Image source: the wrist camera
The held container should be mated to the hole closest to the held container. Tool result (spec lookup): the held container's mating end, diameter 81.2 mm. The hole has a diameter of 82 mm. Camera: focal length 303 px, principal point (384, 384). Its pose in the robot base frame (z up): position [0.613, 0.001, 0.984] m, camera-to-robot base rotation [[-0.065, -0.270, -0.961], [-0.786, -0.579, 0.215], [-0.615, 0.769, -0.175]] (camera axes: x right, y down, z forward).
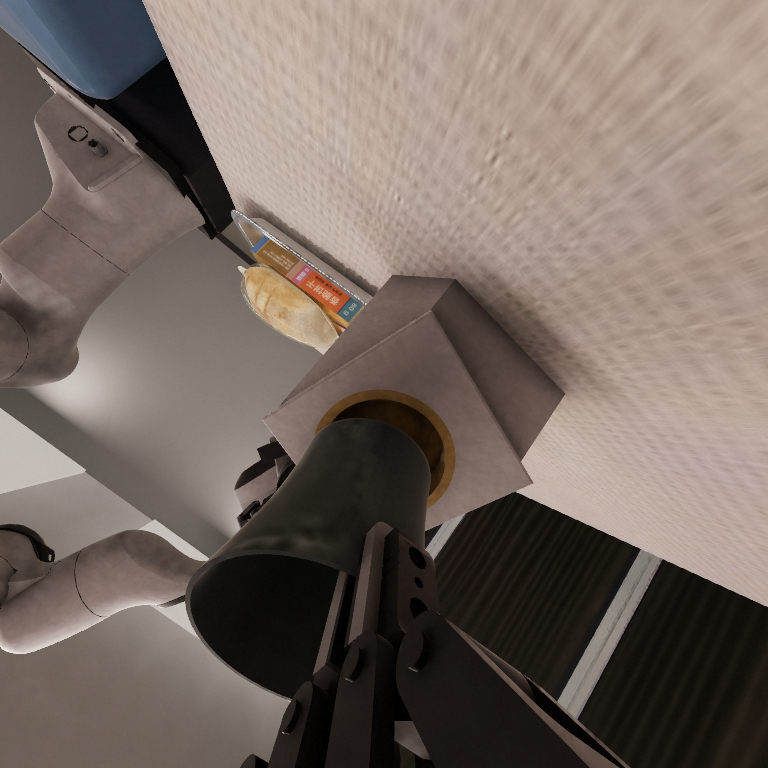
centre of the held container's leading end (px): (366, 472)
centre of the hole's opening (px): (382, 458)
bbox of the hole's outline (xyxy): [321, 399, 445, 511]
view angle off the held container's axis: 41 degrees
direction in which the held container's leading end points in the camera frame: [0.16, -0.38, 0.91]
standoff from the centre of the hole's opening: 8.1 mm
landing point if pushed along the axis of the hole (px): (368, 465)
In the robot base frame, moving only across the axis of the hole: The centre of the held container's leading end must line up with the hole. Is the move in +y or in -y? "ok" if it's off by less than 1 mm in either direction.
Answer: -y
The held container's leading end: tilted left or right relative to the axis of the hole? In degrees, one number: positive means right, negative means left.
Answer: 1
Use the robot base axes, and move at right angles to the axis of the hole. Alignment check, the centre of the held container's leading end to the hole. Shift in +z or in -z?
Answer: -z
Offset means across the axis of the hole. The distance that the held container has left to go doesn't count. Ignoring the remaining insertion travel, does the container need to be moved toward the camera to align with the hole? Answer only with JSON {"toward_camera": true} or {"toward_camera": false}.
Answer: {"toward_camera": true}
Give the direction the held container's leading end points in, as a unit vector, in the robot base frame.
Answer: [-0.78, 0.29, -0.55]
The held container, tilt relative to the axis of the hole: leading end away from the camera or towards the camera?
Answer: towards
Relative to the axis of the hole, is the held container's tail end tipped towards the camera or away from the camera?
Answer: away
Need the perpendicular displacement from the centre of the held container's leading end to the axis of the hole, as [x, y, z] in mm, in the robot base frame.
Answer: [3.2, -4.5, -9.0]
